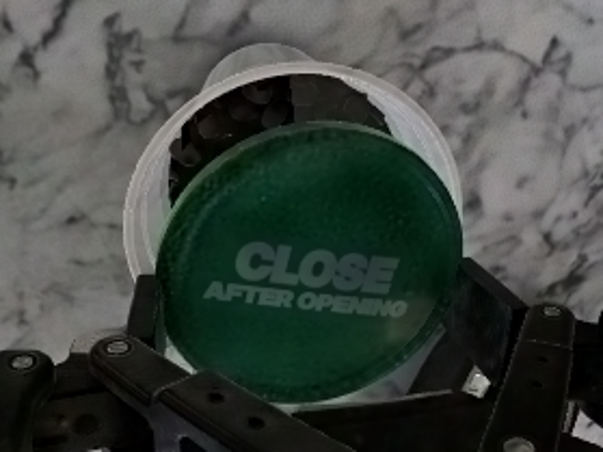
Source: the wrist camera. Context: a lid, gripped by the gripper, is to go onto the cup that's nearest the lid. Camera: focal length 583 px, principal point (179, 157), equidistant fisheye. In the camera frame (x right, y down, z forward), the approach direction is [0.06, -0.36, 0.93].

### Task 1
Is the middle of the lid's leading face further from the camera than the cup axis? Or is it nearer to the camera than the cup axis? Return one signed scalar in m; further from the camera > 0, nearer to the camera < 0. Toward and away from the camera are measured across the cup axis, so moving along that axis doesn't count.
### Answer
0.0093

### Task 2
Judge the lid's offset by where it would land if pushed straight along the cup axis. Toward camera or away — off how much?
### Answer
9.3 mm away from the camera.

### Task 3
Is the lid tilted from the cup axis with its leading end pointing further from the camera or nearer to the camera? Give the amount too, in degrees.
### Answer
1° further

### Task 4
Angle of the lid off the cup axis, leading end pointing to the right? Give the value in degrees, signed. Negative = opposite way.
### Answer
-4

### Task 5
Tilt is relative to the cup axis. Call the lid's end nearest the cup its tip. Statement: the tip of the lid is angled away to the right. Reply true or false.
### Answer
false
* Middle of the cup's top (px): (298, 239)
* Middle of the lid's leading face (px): (311, 272)
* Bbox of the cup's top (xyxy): [123, 66, 463, 372]
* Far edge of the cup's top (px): (329, 366)
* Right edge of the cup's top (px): (463, 192)
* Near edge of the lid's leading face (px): (273, 127)
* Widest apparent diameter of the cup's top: 345 px
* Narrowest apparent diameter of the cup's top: 302 px
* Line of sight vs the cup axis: 30°
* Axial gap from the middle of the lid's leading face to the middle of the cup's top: 0.0034 m
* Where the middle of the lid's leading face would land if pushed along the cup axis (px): (309, 265)
